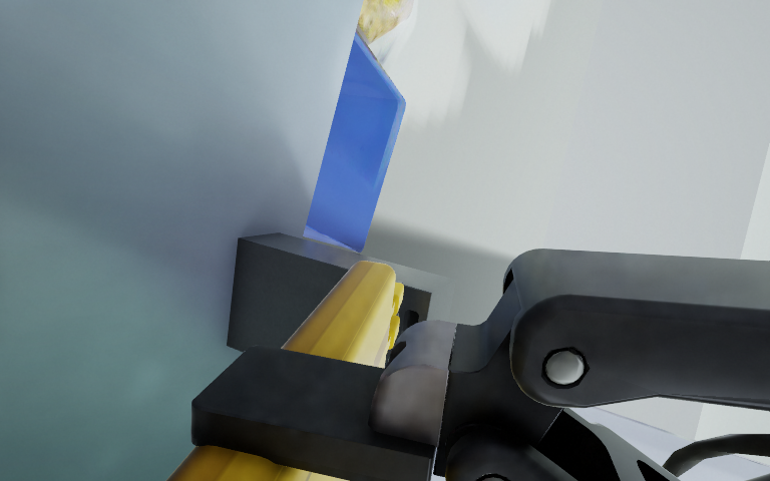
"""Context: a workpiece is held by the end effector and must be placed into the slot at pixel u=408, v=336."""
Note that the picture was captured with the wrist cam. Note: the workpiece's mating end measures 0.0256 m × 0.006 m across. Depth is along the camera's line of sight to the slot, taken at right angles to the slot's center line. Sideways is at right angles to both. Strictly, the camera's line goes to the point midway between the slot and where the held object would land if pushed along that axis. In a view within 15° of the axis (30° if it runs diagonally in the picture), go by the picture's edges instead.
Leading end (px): (397, 303)
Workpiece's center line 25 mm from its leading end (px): (389, 322)
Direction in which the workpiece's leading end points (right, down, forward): [0.17, -0.21, 0.96]
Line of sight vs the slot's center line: 28.4°
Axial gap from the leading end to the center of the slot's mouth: 1.15 cm
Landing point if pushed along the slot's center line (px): (407, 298)
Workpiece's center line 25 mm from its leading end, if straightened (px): (374, 315)
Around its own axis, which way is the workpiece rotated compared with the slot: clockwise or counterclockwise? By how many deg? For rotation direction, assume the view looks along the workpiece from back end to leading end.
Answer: 1.5° counterclockwise
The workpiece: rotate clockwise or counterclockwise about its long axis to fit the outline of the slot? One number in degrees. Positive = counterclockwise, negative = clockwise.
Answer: -1.5
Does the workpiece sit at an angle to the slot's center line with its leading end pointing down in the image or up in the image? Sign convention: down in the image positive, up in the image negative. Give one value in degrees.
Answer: -14.3
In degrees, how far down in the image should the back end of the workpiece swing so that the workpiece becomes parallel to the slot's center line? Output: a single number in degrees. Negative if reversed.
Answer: -14.3
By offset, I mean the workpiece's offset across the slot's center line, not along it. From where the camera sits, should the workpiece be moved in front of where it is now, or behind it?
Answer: behind
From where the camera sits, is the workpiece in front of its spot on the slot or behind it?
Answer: in front
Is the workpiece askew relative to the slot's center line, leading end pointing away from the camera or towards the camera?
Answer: Away
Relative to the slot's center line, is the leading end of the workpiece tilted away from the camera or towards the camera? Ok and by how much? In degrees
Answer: 10.0° away
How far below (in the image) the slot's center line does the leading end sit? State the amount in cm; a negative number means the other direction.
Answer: -1.64
